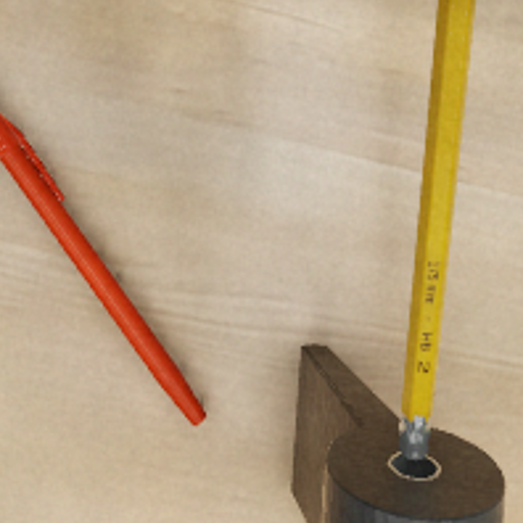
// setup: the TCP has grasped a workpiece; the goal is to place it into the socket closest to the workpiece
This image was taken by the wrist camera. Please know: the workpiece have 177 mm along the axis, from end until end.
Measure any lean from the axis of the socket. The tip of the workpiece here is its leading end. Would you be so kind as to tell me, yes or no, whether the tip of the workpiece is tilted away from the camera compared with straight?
Yes
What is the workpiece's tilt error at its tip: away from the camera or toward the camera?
The tip is off by 21° away from the camera.
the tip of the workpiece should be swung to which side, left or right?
right
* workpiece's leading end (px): (413, 447)
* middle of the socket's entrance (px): (414, 465)
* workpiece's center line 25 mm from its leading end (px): (421, 369)
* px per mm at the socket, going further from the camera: 2.0
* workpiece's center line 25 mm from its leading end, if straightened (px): (419, 348)
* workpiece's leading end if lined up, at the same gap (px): (415, 446)
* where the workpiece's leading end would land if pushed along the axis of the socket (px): (412, 466)
